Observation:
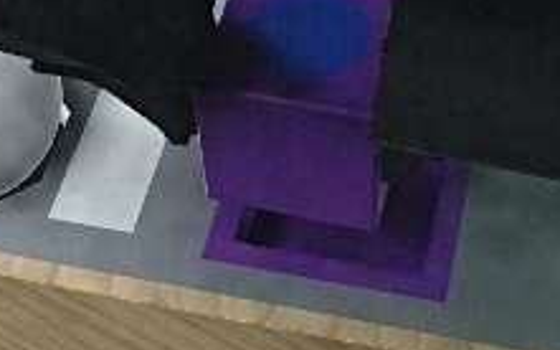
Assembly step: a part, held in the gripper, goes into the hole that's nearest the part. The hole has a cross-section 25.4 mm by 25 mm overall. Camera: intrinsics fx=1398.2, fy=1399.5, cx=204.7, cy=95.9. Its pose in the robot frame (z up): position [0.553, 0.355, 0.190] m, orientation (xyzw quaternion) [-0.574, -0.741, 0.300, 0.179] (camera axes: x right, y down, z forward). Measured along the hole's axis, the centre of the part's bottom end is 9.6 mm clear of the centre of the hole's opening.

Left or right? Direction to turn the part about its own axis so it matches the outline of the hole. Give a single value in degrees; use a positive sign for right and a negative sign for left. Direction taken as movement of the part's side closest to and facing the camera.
1
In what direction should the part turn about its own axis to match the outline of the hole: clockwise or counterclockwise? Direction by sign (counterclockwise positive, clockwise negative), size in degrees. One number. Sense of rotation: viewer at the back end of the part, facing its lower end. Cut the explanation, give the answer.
1
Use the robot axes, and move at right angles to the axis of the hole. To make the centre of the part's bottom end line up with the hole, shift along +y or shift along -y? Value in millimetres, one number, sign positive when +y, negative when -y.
3.7
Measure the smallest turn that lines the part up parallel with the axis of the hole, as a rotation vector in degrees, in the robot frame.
[0, 0, 0]
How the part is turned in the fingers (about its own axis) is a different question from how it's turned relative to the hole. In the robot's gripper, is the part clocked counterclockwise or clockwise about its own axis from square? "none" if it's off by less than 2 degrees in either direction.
none
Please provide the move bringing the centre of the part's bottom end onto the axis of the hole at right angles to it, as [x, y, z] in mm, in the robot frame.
[-2.9, 3.7, 0.0]
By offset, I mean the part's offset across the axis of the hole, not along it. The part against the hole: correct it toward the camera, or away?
away
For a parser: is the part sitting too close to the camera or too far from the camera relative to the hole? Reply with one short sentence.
It is too close to the camera.
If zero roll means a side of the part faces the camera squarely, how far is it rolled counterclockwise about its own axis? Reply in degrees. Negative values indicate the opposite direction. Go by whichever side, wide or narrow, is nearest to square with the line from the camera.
-17
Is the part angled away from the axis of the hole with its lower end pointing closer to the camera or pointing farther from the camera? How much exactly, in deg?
0 degrees
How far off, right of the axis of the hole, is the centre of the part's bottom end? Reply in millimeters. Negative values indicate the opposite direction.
-4.3
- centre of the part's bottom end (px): (311, 150)
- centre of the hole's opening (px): (344, 182)
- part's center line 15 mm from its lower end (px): (308, 72)
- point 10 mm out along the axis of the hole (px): (344, 136)
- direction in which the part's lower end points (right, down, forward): [0.08, 0.65, 0.75]
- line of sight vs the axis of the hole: 37 degrees
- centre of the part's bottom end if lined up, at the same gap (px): (344, 138)
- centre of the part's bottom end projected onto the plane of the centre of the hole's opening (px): (313, 194)
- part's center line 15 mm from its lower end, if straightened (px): (309, 73)
